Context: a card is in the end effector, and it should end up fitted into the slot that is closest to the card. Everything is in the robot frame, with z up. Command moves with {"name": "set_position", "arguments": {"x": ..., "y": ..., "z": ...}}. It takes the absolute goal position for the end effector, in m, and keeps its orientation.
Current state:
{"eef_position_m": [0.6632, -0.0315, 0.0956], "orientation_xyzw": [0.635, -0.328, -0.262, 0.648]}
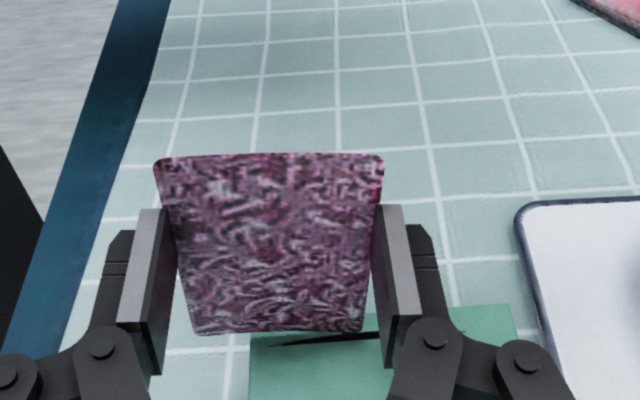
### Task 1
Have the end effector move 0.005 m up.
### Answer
{"name": "set_position", "arguments": {"x": 0.6632, "y": -0.0315, "z": 0.1006}}

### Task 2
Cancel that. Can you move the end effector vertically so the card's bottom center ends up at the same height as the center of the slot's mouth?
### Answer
{"name": "set_position", "arguments": {"x": 0.6632, "y": -0.0315, "z": 0.0932}}
